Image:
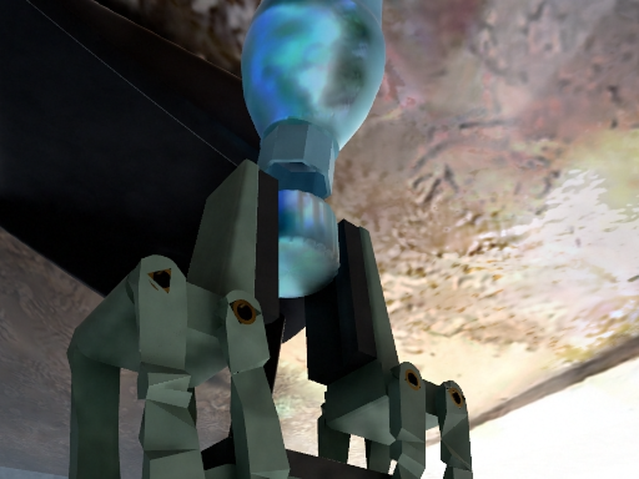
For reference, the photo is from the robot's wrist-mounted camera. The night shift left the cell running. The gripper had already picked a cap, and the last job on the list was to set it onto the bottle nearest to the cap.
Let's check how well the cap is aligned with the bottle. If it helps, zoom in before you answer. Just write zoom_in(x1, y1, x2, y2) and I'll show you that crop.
zoom_in(230, 120, 410, 300)
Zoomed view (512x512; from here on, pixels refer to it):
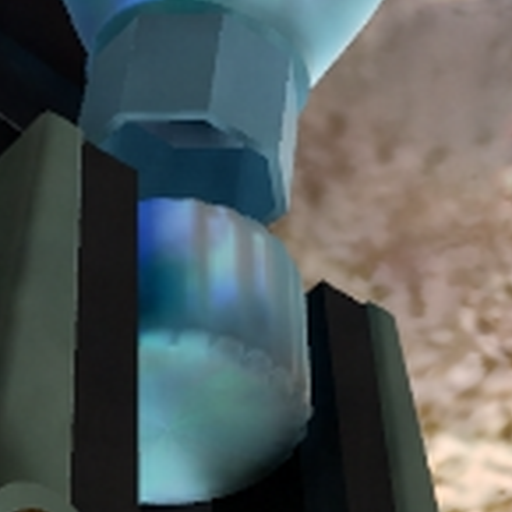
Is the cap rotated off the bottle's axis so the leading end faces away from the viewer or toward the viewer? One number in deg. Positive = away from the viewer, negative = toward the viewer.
6
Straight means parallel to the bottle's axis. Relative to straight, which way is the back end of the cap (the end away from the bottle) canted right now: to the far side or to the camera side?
Camera side
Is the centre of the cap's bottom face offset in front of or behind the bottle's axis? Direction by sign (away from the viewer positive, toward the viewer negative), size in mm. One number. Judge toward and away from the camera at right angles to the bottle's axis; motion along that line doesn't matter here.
4
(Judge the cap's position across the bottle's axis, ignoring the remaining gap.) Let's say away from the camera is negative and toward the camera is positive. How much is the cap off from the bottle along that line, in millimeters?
-4 mm
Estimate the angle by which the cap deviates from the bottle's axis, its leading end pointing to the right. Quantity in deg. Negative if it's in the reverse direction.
-7
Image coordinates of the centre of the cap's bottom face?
(167, 293)
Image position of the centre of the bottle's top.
(180, 184)
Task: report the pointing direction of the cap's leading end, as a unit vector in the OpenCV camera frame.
[-0.04, -0.76, 0.64]
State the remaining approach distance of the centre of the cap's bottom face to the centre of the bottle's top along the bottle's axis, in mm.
13 mm
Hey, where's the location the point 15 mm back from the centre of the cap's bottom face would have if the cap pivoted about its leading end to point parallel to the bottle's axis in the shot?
(149, 401)
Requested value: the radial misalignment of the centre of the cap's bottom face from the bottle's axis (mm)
4 mm
